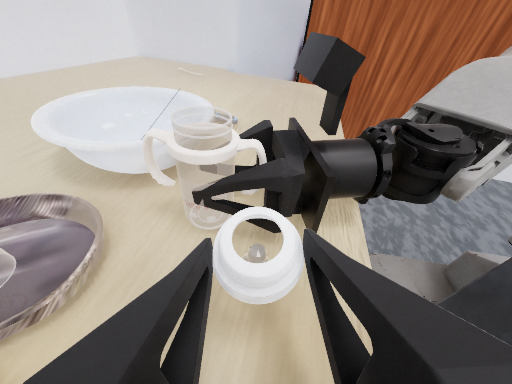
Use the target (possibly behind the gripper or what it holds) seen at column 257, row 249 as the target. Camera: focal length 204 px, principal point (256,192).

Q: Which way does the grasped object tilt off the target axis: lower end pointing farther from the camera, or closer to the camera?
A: farther
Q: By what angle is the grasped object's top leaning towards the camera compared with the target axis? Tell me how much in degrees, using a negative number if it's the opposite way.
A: +14.2
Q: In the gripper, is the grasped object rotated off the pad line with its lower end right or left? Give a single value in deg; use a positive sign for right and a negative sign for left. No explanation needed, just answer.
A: -0.1
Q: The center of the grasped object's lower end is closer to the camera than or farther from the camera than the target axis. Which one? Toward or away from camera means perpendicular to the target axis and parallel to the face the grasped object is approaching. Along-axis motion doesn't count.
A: closer
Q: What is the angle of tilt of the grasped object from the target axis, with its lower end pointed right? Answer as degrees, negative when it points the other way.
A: +3.6
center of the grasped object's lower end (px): (257,253)
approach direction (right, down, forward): [-0.09, 0.76, 0.65]
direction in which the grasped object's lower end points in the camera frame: [0.01, 0.59, 0.81]
